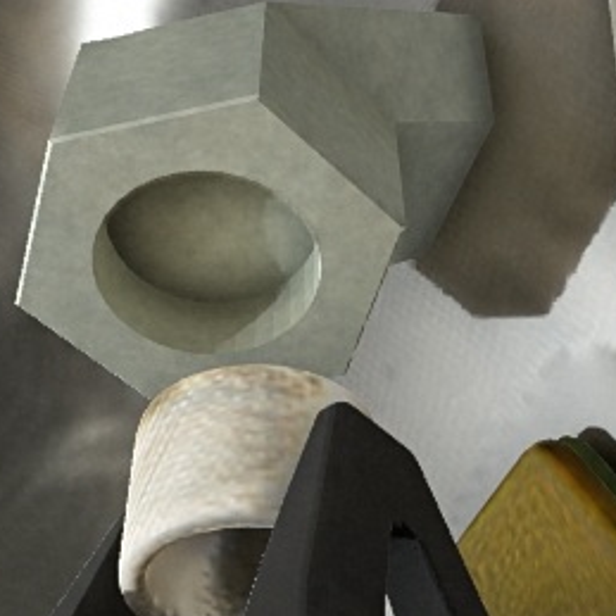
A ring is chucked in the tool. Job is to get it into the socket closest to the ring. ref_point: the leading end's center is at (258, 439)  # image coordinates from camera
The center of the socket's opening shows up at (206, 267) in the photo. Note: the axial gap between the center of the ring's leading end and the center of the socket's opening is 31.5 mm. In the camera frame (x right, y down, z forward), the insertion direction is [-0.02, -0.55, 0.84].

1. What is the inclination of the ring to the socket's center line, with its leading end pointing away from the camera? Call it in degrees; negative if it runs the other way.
-9

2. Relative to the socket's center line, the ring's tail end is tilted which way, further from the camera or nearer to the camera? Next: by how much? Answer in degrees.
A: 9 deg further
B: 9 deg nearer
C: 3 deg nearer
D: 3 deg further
A

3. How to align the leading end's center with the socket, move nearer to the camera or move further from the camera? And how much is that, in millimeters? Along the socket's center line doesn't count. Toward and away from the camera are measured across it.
Nearer, 1.8 mm

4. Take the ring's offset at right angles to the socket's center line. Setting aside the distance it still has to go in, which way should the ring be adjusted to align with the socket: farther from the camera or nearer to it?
Nearer

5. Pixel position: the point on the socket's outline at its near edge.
(213, 170)

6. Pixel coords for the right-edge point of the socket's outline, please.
(320, 276)

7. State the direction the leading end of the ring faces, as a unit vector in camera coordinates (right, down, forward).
[-0.02, -0.67, 0.74]

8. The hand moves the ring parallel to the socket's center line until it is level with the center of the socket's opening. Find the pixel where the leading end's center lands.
(266, 282)
